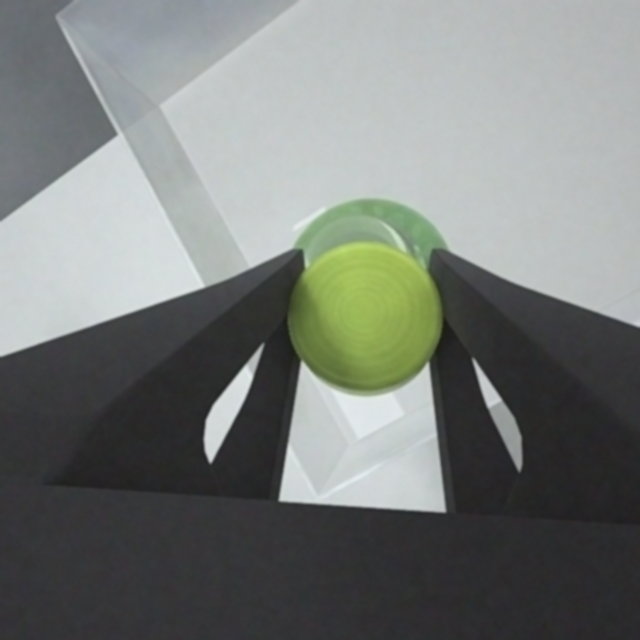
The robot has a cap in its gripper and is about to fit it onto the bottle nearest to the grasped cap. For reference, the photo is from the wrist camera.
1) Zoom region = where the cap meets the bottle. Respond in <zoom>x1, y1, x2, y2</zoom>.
<zoom>120, 100, 480, 460</zoom>
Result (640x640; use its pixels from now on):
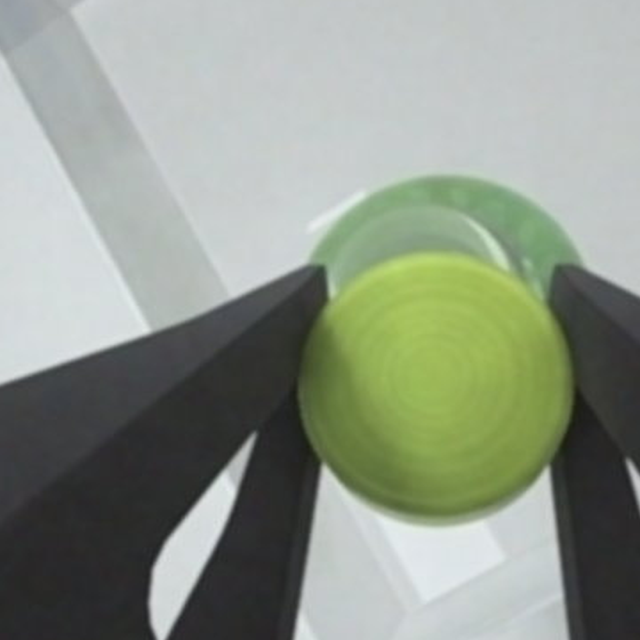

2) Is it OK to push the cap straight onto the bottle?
No. Swing the cap's top 5° to the left and 11° toward the bottom of the picture, pivoting on its bottom. Move the cap 6 mm to the left and 17 mm toward the top of the picture. Then push it straight on.

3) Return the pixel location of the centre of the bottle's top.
[407, 289]

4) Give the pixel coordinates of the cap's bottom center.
[435, 400]

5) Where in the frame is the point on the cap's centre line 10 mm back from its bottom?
[433, 380]

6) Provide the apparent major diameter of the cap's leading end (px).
252 px

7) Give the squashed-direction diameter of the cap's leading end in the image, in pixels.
244 px

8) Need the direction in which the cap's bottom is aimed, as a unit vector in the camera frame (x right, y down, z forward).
[0.12, 0.23, 0.96]

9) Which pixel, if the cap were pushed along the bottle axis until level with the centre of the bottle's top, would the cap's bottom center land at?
[447, 403]

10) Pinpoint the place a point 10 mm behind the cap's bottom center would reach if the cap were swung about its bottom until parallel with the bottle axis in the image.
[424, 398]
